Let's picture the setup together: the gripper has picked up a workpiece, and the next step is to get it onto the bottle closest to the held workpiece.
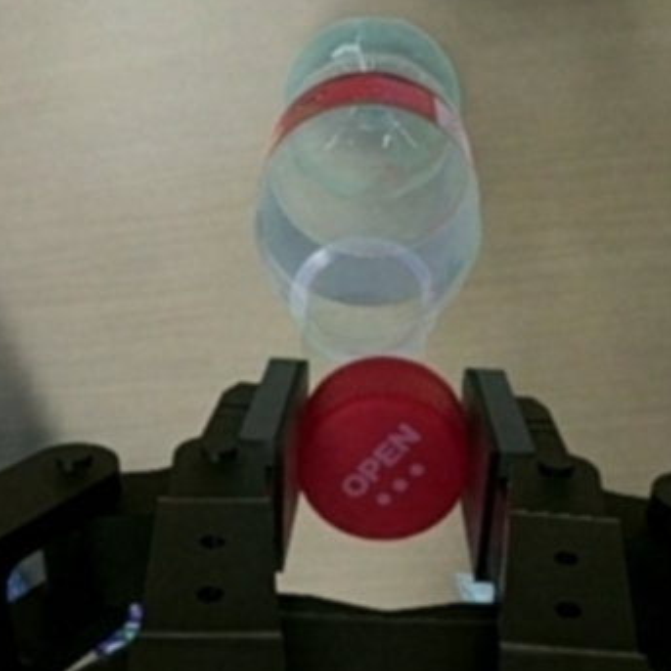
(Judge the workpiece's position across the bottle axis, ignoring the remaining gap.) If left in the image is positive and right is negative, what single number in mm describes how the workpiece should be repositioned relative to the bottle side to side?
+4.1 mm
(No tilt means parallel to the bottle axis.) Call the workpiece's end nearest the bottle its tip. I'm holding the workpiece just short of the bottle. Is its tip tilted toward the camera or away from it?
Away from the camera.
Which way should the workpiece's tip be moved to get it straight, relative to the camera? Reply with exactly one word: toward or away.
toward
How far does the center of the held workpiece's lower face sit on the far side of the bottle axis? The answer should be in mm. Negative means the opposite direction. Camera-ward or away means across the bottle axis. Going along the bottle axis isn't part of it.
0.5
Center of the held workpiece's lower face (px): x=383, y=430
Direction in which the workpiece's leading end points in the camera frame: [0.03, -0.29, 0.96]
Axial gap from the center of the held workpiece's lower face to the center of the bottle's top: 40.5 mm
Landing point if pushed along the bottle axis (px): x=383, y=307
